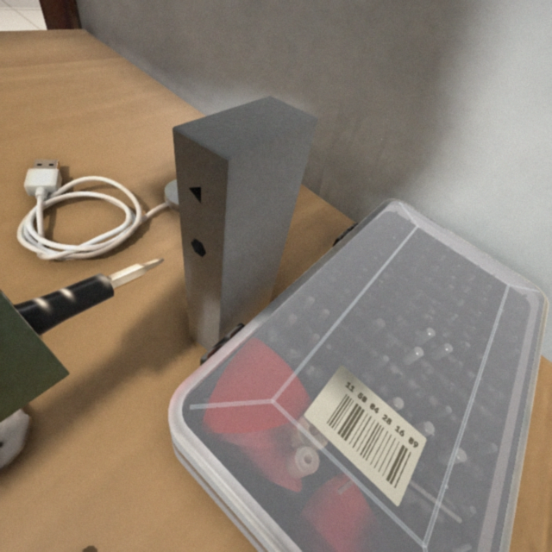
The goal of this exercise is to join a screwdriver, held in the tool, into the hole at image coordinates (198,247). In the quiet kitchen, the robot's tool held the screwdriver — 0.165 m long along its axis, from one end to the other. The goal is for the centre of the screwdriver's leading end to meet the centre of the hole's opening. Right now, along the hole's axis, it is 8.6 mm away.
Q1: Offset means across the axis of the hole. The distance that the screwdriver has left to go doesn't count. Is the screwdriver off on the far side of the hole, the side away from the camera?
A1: Yes

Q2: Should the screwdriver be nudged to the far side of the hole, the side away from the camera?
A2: No

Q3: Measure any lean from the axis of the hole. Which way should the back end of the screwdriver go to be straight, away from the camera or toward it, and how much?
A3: Away from the camera, 9 degrees.

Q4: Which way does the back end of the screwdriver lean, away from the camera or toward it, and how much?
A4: Toward the camera, 9 degrees.

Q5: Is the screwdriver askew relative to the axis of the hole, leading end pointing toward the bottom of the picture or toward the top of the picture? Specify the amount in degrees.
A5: 7 degrees down

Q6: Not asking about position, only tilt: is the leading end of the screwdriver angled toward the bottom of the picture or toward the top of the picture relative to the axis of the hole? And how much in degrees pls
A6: 7 degrees down
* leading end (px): (163, 259)
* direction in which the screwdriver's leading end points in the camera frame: [0.54, -0.41, 0.73]
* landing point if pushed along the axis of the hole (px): (184, 245)
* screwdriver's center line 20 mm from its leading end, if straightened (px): (102, 298)
